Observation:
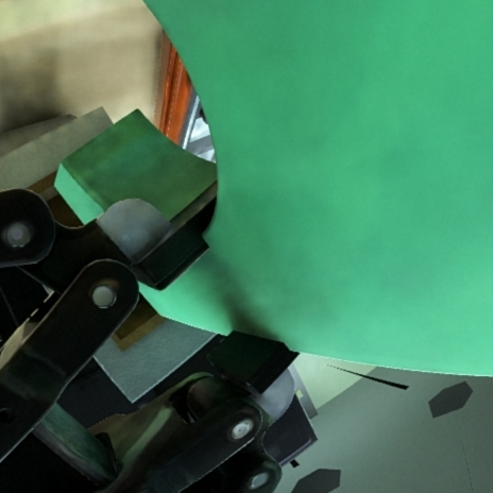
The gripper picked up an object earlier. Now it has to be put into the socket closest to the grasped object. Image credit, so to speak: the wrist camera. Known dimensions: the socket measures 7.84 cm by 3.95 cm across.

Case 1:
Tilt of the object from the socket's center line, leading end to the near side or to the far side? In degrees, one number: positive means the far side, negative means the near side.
1
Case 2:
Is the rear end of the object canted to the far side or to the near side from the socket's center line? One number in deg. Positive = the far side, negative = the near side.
-1
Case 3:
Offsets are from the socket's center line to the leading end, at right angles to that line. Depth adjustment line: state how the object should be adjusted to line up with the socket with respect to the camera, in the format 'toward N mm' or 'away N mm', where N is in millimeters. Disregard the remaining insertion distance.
toward 13.0 mm
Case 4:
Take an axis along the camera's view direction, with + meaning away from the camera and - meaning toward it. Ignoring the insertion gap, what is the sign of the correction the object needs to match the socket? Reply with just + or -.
-
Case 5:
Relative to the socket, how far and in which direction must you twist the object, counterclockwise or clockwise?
Twist it 6° clockwise.
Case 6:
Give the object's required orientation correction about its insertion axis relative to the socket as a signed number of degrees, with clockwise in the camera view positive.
6°
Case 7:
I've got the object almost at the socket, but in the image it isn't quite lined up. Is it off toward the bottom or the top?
top
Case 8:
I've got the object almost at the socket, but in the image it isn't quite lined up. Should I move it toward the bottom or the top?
bottom
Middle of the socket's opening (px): [107, 250]
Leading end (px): [136, 227]
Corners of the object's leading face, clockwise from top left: [52, 185], [115, 140], [213, 263], [160, 316]
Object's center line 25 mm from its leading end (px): [156, 219]
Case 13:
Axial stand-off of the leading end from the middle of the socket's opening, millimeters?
Can't tell exactly from nearly end-on: probably 0 to 18 mm. A side view would help.
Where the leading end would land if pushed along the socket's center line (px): [128, 230]
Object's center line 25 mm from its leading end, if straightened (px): [157, 219]
